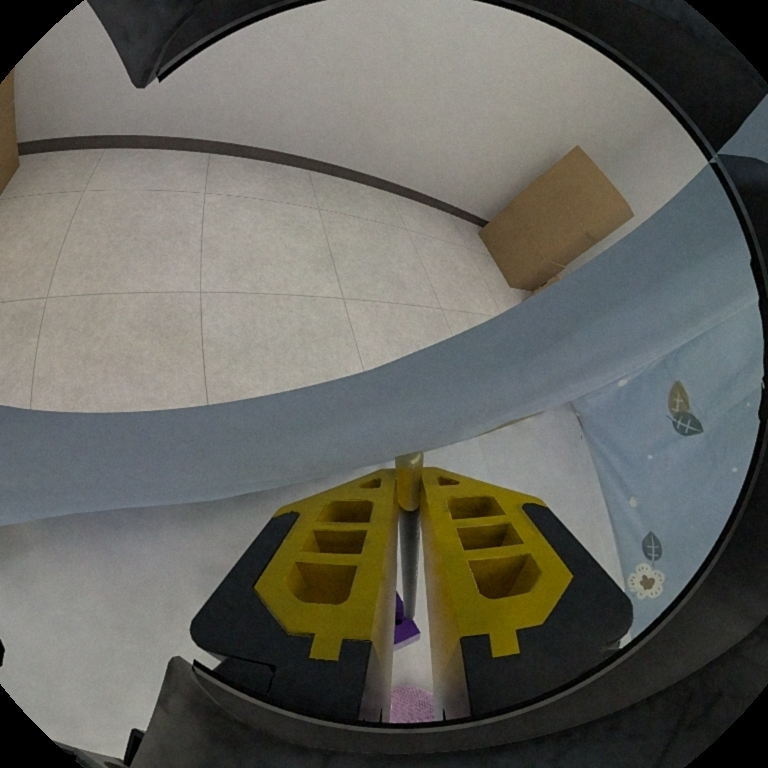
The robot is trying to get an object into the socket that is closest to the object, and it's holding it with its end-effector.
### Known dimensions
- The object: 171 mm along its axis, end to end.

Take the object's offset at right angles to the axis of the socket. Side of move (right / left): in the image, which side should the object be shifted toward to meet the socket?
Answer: Left
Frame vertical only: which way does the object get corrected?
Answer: Toward the bottom
